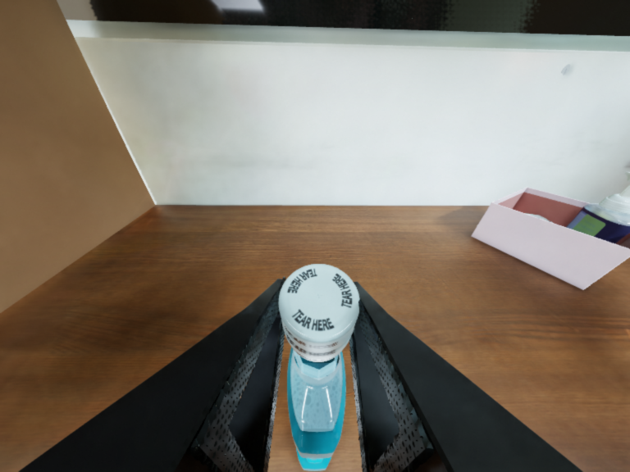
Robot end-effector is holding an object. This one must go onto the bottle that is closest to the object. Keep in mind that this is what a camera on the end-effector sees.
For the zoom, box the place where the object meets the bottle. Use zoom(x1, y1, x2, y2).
zoom(250, 230, 400, 380)
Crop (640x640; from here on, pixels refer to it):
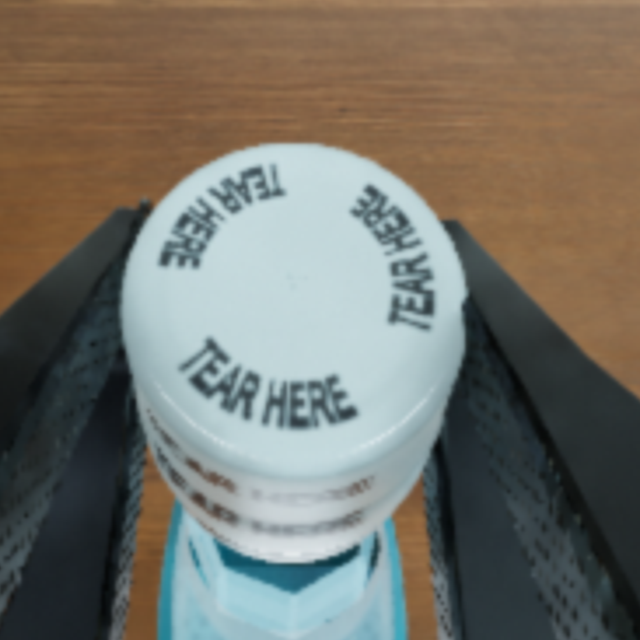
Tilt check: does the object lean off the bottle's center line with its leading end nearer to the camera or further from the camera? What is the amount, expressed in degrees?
Further, 11 degrees
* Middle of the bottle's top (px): (286, 490)
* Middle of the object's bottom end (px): (288, 404)
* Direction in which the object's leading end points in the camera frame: [0.00, 0.68, 0.73]
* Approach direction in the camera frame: [-0.01, 0.81, 0.59]
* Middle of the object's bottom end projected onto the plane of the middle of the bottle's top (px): (285, 487)
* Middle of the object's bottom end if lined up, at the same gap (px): (289, 407)
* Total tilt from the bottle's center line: 11 degrees
